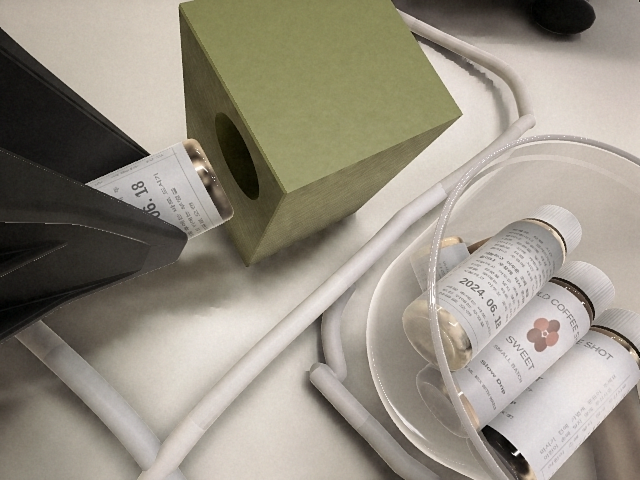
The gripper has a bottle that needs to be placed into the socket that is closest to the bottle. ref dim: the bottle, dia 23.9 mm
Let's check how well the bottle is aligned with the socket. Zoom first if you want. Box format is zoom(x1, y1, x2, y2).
zoom(110, 50, 320, 260)
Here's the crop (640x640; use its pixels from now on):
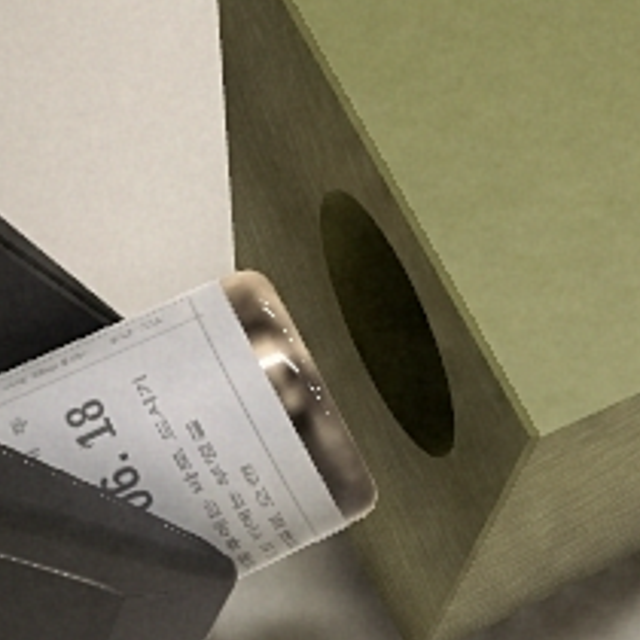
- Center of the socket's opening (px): (385, 328)
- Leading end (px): (324, 387)
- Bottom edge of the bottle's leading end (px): (384, 503)
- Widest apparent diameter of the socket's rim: 291 px
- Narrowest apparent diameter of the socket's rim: 78 px
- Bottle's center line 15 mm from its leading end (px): (166, 460)
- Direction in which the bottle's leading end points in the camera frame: [0.87, -0.46, 0.17]
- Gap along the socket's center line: 6 mm
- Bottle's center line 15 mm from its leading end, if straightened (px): (161, 452)
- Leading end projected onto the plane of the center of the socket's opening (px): (387, 361)
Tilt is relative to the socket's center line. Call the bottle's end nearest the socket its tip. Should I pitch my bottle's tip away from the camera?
Yes.
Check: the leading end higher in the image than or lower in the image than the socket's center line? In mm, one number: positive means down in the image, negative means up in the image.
+3
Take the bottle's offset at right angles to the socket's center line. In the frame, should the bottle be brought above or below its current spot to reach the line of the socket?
Above
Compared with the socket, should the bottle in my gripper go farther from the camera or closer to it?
It should go closer to the camera.
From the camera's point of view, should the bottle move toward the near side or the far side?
Toward the near side.
